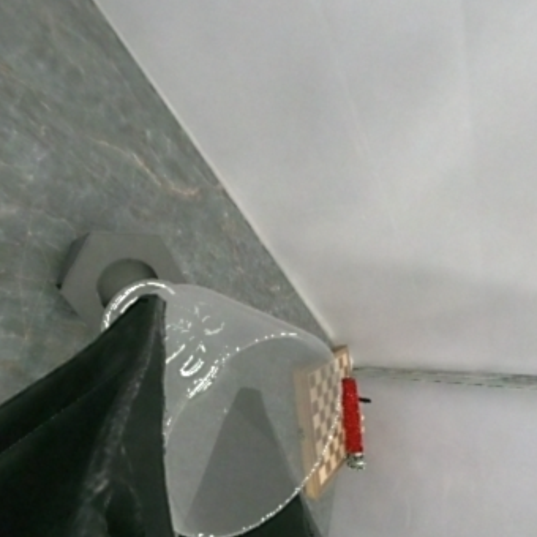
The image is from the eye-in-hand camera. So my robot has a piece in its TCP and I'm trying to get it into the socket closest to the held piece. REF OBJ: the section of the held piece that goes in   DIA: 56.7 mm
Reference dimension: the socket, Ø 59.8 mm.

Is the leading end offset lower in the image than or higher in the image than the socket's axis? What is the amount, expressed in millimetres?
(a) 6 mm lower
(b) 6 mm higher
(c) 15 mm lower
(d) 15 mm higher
b

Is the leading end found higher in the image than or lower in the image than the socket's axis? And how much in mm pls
higher, 6 mm

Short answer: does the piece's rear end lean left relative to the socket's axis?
no

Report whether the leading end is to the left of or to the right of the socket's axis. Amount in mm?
left, 3 mm
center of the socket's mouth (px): (129, 288)
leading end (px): (150, 324)
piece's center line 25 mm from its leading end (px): (164, 338)
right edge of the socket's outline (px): (160, 285)
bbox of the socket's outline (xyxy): [96, 258, 160, 317]
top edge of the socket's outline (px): (126, 258)
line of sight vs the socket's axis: 15°
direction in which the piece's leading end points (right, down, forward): [-0.50, -0.24, 0.83]

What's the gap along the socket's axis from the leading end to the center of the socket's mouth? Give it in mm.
Unclear from nearly end-on: about 95 to 127 mm. A side view would settle it.
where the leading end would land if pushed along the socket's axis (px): (125, 283)
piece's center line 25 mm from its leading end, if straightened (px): (159, 339)
